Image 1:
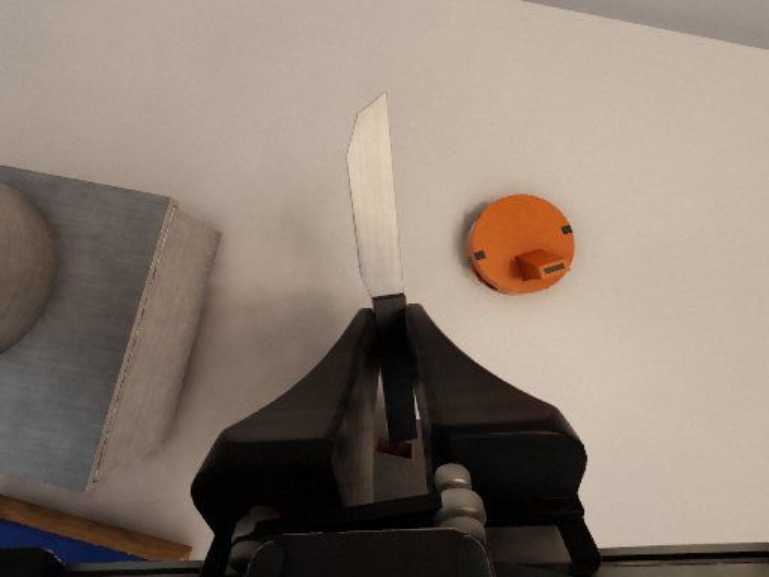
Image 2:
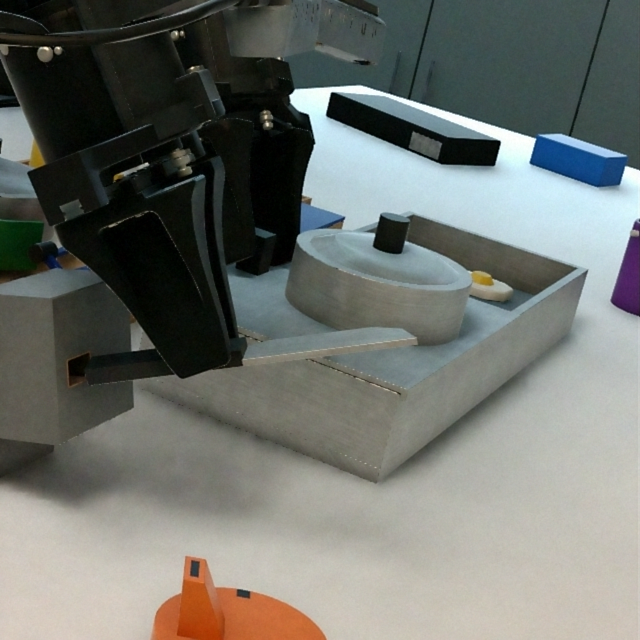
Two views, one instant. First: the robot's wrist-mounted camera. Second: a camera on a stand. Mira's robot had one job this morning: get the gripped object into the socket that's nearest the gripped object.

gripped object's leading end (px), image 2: (89, 371)
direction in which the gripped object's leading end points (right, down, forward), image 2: [-0.98, 0.13, 0.18]
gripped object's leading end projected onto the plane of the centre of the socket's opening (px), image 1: (399, 449)
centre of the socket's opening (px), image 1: (394, 447)
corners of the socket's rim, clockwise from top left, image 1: (377, 436), (411, 443), (412, 459), (375, 451)
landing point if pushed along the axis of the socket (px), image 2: (76, 369)
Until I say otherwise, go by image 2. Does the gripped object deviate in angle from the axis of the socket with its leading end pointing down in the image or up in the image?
down
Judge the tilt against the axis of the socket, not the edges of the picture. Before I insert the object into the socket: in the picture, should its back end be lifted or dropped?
Dropped
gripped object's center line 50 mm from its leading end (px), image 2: (214, 355)
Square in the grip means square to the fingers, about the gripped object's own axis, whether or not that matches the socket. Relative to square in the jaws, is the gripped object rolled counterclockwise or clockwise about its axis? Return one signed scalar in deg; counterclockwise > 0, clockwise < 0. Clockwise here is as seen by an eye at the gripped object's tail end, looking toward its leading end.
11
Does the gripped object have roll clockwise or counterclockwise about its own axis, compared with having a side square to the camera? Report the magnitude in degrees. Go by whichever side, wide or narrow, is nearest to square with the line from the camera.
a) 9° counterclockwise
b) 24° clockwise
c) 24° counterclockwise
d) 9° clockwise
c
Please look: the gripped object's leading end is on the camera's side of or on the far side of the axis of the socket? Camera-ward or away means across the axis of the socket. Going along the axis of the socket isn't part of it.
camera's side
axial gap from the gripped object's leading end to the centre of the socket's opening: 6.2 mm
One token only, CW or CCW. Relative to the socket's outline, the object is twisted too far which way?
CCW
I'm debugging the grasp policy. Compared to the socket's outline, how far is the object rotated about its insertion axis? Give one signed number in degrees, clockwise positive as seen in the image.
-13°
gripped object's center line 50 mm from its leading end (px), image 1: (391, 325)
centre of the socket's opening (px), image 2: (79, 369)
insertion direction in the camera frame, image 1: [-0.17, 0.98, 0.14]
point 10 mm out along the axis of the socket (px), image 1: (398, 426)
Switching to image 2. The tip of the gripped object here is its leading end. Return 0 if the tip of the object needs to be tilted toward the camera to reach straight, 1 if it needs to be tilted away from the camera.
1
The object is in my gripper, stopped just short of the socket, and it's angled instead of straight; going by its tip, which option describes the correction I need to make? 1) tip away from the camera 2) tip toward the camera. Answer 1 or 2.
1
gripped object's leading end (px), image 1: (402, 435)
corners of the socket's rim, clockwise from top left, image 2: (67, 360), (89, 352), (90, 377), (69, 386)
